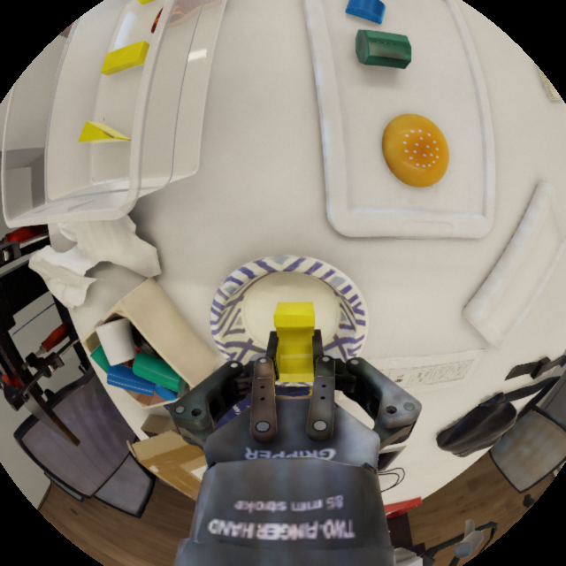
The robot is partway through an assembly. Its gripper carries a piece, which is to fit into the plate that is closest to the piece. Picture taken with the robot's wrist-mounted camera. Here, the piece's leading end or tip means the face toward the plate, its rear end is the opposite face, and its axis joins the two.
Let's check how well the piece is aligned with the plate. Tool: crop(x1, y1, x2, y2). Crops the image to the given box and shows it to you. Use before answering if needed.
crop(190, 170, 460, 440)
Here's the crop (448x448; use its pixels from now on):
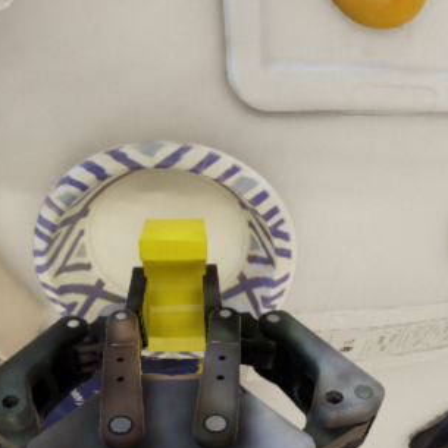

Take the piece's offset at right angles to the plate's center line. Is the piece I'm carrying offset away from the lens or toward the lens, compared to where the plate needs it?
It's offset toward the lens.

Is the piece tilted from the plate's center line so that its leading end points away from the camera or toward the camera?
Away

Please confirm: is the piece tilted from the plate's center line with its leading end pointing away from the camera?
Yes

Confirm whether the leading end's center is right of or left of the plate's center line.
Right

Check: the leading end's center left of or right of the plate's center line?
Right
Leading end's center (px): (176, 273)
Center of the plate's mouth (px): (162, 276)
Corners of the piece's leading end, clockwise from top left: (145, 219), (204, 217), (204, 320), (151, 320)
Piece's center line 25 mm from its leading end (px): (174, 296)
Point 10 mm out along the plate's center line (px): (162, 287)
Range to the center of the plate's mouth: 21.5 cm
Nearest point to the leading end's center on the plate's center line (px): (161, 288)
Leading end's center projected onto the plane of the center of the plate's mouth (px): (176, 261)
